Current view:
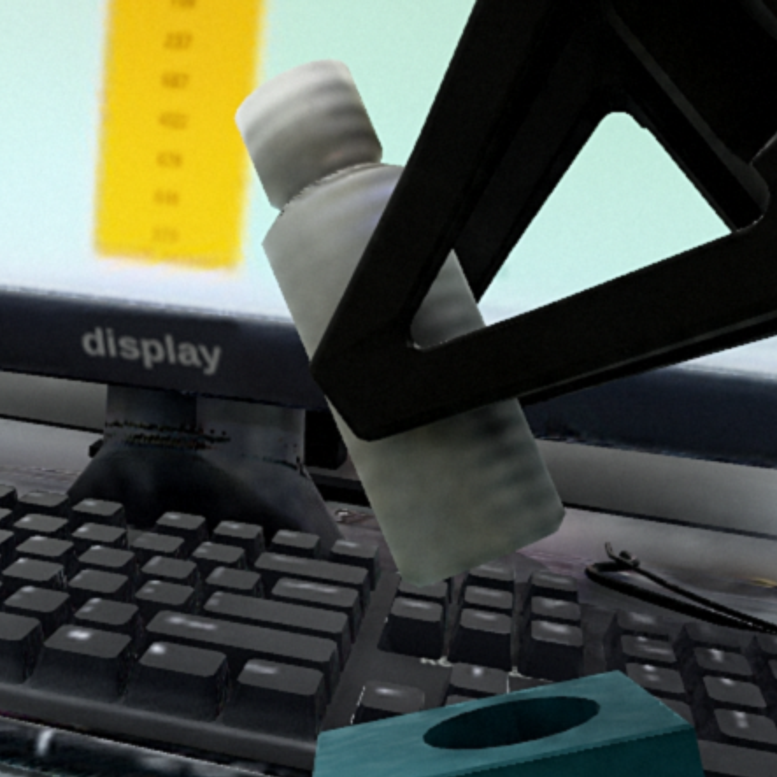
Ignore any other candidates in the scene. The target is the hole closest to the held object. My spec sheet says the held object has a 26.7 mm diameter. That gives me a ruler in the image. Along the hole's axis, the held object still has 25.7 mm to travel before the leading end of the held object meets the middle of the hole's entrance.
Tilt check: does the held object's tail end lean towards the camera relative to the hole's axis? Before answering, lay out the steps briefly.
If it were straight, the held object would be seen about 84° from end-on
It's seen about 88° from end-on
Its tail end leans 88 - 84 = 4° away from the camera, so its leading end points towards the camera
Answer: No

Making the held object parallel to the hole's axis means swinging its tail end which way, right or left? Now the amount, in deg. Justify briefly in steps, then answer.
Leading end at (487, 558)
50 mm back along its center line: (362, 264)
If it were straight, that would be at (417, 239)
The difference has a component of 59.7 px left
At about 6.57 px/mm, that's 59.7 / 6.57 = 9.1 mm
Its tail end leans asin(9.1 / 50) = 10° that way, so its leading end points right
Answer: 10 deg right

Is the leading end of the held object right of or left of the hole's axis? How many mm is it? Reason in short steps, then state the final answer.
Leading end at (487, 558), hole at (510, 721)
Gap along the axis ≈ 25.7 mm
Pushed straight in, it lands at (522, 718)
Its miss has a component of 12.9 px right
Scale that way ≈ 6.51 px/mm
Offset = 12.9 / 6.51 = 2.0 mm
Answer: 2.0 mm right

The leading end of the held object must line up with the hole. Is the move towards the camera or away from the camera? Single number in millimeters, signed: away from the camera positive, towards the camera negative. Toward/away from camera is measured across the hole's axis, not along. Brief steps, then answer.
Leading end at (487, 558), hole at (510, 721)
Gap along the axis ≈ 25.7 mm
Pushed straight in, it lands at (522, 718)
Its miss has a component of 0.7 px away from the camera
Scale that way ≈ 1.54 px/mm
Offset = 0.7 / 1.54 = 0.5 mm
Answer: -0.5
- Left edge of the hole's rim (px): (422, 737)
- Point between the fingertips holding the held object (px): (360, 408)
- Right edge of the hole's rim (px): (600, 705)
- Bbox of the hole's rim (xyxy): [422, 696, 599, 749]
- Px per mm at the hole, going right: 6.5
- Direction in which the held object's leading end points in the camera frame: [0.38, 0.92, -0.03]
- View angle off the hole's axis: 76 deg
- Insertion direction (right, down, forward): [0.22, 0.97, 0.06]
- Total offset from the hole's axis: 2.0 mm
